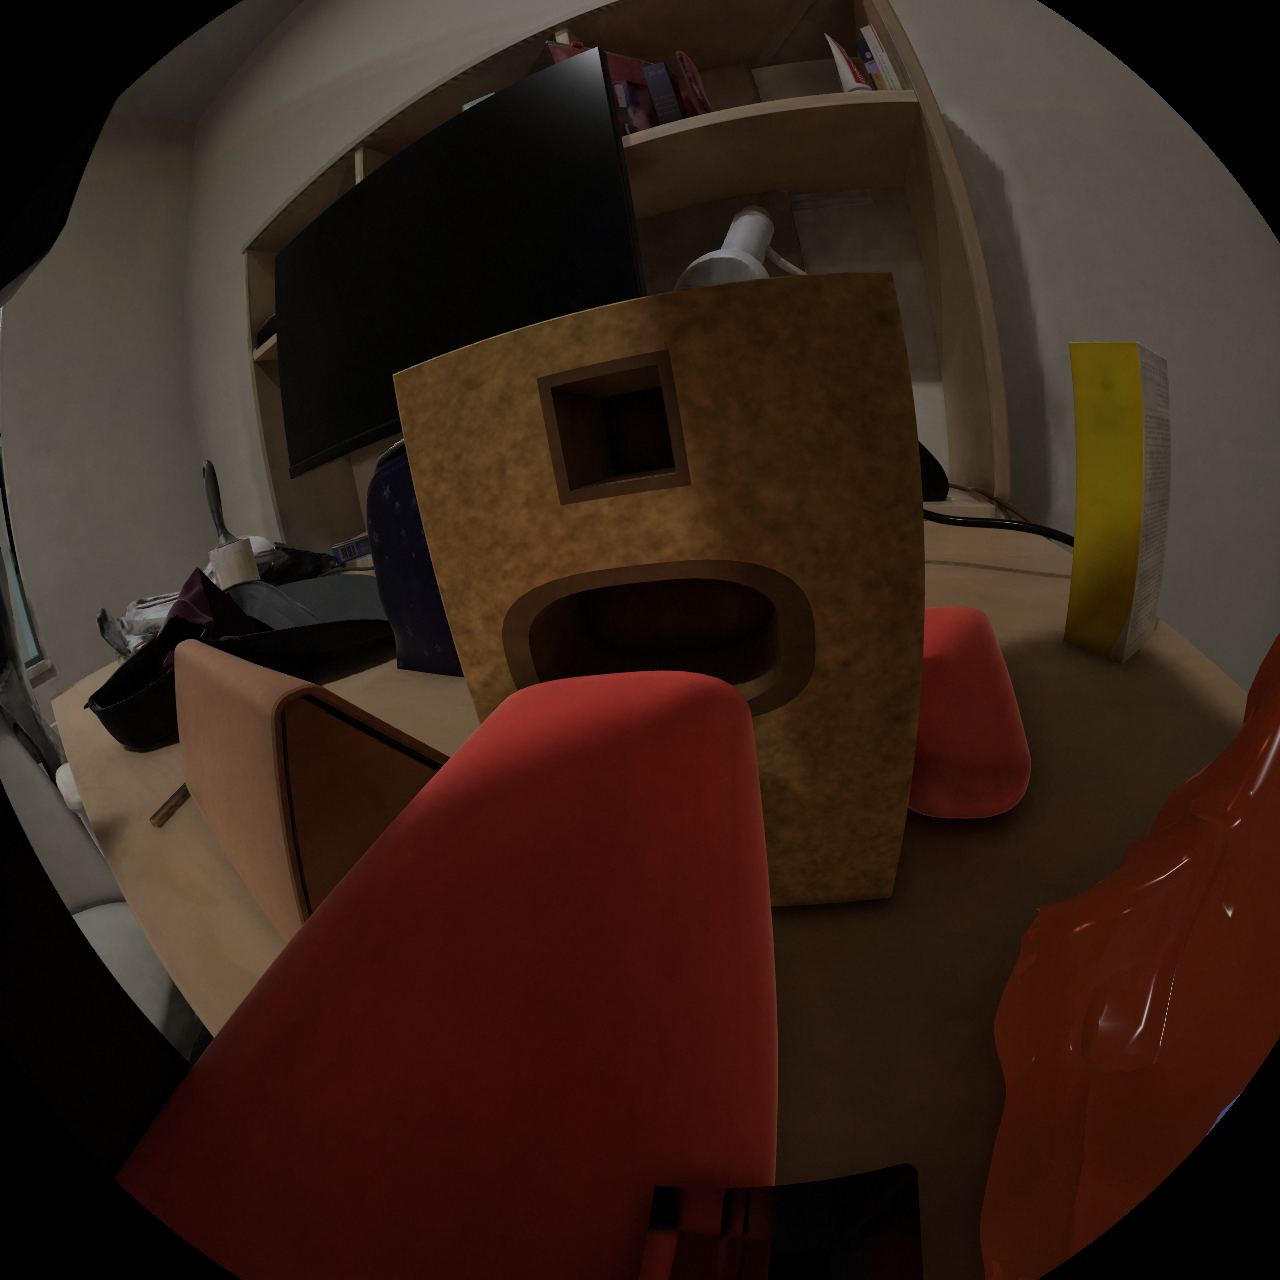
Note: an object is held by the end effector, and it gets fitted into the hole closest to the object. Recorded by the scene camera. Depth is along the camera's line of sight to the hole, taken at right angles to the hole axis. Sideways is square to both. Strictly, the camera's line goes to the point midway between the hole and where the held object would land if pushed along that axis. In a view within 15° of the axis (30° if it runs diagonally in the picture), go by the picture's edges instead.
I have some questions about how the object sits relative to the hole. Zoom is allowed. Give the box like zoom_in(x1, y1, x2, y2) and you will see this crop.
zoom_in(180, 380, 970, 1170)
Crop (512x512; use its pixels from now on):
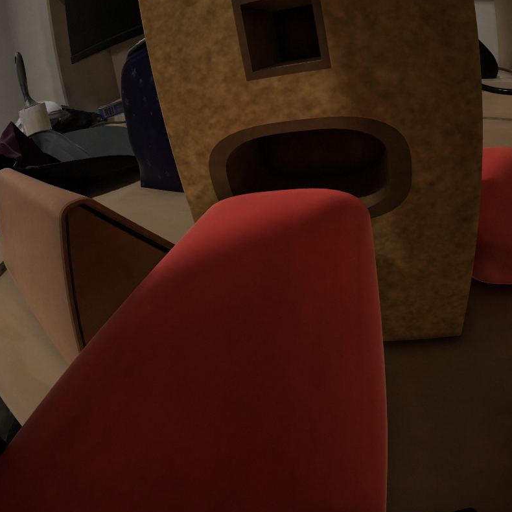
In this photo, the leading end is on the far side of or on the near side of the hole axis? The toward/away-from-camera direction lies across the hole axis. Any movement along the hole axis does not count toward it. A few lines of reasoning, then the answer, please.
Leading end at [284, 234], hole at [305, 175]
Gap along the axis ≈ 9.8 mm
Pushed straight in, it lands at [292, 213]
Its miss has a component of 39.5 px to the far side
Scale that way ≈ 3.47 px/mm
Offset = 39.5 / 3.47 = 11.4 mm
Final answer: Far side
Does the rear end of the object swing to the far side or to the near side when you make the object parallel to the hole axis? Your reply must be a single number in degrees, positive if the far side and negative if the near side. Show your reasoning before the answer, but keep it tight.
Leading end at [284, 234]
50 mm back along its center line: [209, 424]
If it were straight, that would be at [196, 433]
The difference has a component of 11.3 px to the near side
At about 2.23 px/mm, that's 11.3 / 2.23 = 5.1 mm
Its rear end leans asin(5.1 / 50) = 6° that way, so its leading end points to the far side
Final answer: 6
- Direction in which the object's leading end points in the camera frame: [0.14, -0.30, 0.94]
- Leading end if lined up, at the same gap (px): [297, 193]
